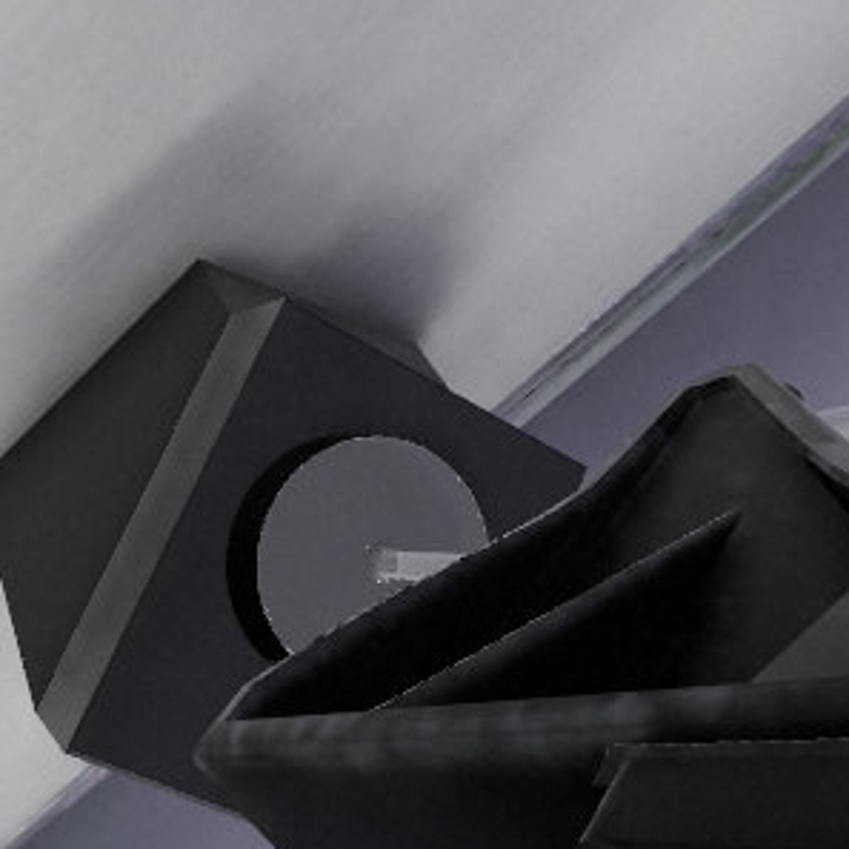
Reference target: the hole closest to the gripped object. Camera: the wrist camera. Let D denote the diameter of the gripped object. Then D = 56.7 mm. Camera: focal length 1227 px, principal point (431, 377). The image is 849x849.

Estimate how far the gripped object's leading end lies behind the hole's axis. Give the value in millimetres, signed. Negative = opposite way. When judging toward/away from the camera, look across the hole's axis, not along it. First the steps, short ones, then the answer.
Leading end at (376, 562), hole at (348, 559)
Gap along the axis ≈ 3.8 mm
Pushed straight in, it lands at (370, 560)
Its miss has a component of 20.9 px away from the viewer
Scale that way ≈ 4.04 px/mm
Offset = 20.9 / 4.04 = 5.2 mm
Answer: 5.2
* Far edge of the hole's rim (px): (458, 583)
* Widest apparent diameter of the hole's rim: 255 px
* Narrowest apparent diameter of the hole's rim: 232 px
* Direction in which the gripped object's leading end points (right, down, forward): [-0.43, 0.10, 0.90]
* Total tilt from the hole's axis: 3 degrees
